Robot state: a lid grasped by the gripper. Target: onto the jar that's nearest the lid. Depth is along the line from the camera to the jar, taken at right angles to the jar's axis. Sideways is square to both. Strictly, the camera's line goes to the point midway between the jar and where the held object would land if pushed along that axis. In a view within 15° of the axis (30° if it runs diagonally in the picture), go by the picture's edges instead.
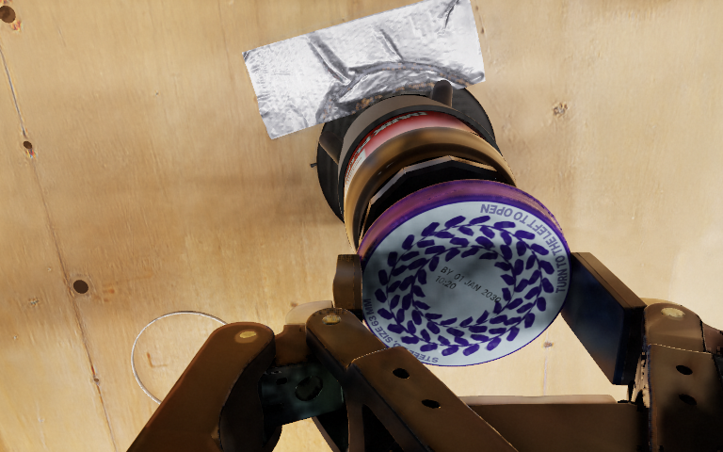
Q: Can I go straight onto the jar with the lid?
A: No. Swing the lid's tail end 5 degrees right and 12 degrees to the near side, pivoting on its leading end. Shift the lid 2.4 mm to the near side. Then slide it straight on.
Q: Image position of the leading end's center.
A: x=458, y=273
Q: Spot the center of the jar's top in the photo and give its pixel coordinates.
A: x=447, y=247
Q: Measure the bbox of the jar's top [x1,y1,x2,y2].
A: [360, 161, 535, 324]
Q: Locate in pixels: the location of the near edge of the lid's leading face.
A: x=418, y=188
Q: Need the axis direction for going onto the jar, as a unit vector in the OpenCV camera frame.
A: [-0.01, -0.33, 0.94]
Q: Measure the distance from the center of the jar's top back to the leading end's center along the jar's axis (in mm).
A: 16.4 mm
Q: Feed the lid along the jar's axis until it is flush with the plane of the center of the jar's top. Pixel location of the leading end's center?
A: x=449, y=253
